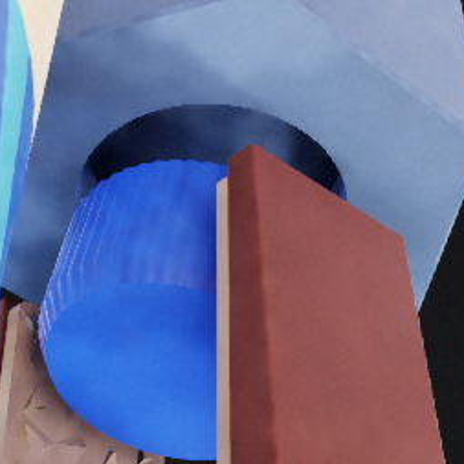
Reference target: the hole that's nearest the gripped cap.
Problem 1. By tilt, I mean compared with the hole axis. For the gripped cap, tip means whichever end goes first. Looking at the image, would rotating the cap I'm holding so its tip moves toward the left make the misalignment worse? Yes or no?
No
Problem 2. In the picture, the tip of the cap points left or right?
right
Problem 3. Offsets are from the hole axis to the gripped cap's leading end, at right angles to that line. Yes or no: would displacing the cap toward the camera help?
Yes
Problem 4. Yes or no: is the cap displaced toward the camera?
No
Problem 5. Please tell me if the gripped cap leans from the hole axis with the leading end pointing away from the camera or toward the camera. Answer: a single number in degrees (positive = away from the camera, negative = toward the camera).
0
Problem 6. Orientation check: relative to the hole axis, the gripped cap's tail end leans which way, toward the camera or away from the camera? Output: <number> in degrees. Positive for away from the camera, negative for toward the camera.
0
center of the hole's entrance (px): (211, 207)
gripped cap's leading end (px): (200, 261)
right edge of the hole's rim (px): (347, 215)
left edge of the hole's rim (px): (75, 199)
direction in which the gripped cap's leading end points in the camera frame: [0.16, -0.55, 0.82]
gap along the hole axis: 0.0055 m
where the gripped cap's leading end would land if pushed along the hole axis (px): (202, 225)
